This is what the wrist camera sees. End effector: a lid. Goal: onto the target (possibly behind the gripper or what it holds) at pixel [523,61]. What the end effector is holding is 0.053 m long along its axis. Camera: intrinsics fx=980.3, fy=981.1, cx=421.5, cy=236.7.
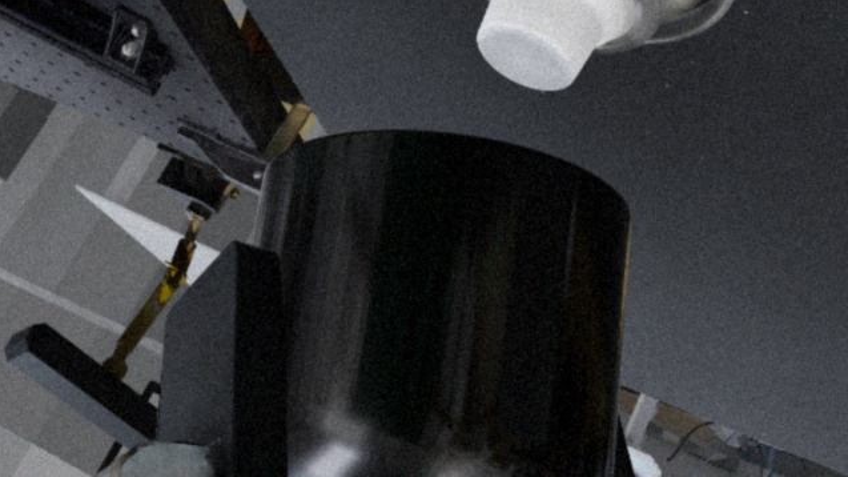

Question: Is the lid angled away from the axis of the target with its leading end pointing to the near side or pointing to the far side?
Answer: Far side

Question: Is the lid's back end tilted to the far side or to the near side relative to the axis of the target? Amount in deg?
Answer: Near side, 3°

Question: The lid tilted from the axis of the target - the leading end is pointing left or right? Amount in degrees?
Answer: Left, 19°

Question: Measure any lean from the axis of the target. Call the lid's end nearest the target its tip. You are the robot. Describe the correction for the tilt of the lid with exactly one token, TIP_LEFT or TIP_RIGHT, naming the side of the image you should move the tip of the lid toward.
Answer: TIP_RIGHT

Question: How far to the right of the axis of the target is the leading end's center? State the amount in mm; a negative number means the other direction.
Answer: 0
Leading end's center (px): (445, 208)
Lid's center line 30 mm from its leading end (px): (420, 415)
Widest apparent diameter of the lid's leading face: 370 px
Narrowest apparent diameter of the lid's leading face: 130 px
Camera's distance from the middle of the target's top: 15.3 cm
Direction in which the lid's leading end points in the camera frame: [0.12, -0.94, 0.32]
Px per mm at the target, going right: 6.6

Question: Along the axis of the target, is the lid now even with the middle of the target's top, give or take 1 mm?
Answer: No
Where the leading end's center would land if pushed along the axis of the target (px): (521, 60)
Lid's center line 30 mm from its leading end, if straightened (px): (350, 394)
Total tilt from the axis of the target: 19°
